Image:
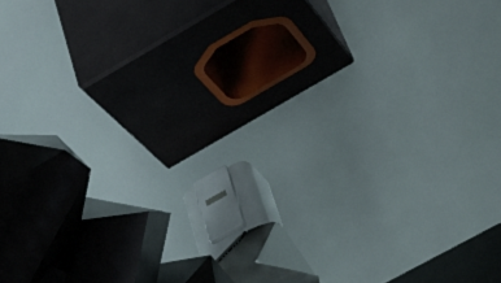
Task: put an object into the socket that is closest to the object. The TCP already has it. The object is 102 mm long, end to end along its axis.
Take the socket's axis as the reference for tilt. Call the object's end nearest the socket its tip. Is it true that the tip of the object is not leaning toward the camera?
Yes
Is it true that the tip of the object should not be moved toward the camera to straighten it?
No
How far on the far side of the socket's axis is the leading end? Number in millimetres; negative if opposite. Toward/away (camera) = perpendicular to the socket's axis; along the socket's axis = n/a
+13.1
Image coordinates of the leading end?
[226, 190]
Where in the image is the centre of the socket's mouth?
[255, 62]
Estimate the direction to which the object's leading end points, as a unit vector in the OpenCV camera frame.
[-0.30, -0.67, 0.68]
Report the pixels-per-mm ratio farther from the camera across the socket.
5.2
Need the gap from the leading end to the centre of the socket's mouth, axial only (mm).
7.5 mm
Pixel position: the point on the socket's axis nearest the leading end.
[272, 105]
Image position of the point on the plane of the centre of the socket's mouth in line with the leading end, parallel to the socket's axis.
[211, 147]
